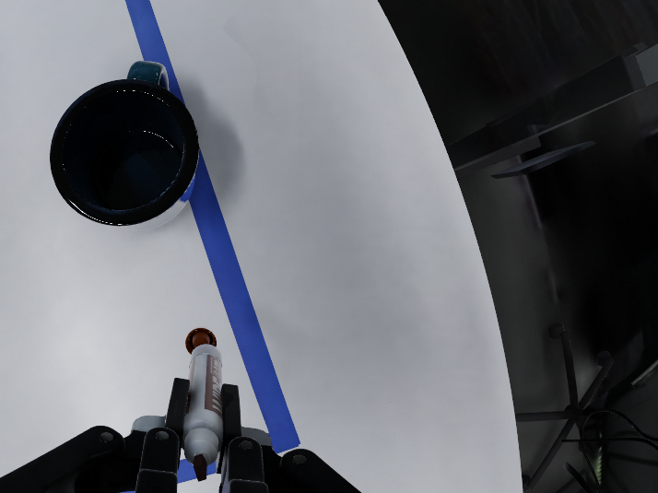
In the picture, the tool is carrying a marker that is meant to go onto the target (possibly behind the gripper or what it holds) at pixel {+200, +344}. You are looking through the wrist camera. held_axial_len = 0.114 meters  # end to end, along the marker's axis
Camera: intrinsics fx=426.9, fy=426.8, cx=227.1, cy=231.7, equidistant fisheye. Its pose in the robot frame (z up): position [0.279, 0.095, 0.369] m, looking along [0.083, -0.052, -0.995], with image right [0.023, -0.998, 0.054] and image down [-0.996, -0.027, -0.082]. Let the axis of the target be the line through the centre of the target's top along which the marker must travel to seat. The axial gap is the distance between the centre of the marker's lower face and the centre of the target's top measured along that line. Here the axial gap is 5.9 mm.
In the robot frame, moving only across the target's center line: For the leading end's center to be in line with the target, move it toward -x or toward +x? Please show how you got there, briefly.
Move to the right ≈ -3.1 mm, along [0.02, -1.00, 0.00]
Move toward the bottom of the picture ≈ -6.9 mm, along [-1.00, -0.02, 0.00]
x: -3.1 × 0.02 + -6.9 × -1.0 = 6.8 mm
So: +x
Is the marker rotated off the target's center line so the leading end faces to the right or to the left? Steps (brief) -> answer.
Leading end at (206, 358)
50 mm back along its center line: (204, 395)
If it were straight, that would be at (206, 381)
The difference has a component of 2.9 px to the left
At about 2.18 px/mm, that's 2.9 / 2.18 = 1.3 mm
Its rear end leans asin(1.3 / 50) = 1° that way, so its leading end points to the right
So: right
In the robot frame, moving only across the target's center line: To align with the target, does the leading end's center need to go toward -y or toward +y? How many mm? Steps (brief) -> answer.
Move to the right ≈ -3.1 mm, along [0.02, -1.00, 0.00]
Move toward the bottom of the picture ≈ -6.9 mm, along [-1.00, -0.02, 0.00]
y: -3.1 × -1.0 + -6.9 × -0.02 = 3.2 mm
So: +y, 3.2 mm
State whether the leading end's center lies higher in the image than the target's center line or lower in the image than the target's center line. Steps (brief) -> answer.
Leading end at (206, 358), target at (200, 344)
Gap along the axis ≈ 5.9 mm
Pushed straight on, it lands at (206, 356)
Its miss has a component of 11.5 px toward the bottom of the picture
Scale that way ≈ 1.66 px/mm
Offset = 11.5 / 1.66 = 6.9 mm
So: lower
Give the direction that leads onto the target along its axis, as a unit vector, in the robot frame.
[0.00, 0.00, -1.00]
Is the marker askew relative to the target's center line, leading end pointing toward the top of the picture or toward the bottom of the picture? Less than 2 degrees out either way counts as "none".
up
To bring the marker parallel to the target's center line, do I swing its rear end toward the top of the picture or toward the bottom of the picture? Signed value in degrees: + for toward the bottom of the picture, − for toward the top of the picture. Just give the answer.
-8
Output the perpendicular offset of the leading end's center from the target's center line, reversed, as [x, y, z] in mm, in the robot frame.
[6.8, 3.2, 0.0]
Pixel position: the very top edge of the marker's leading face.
(206, 343)
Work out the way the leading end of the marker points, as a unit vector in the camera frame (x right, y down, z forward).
[-0.03, -0.06, 1.00]
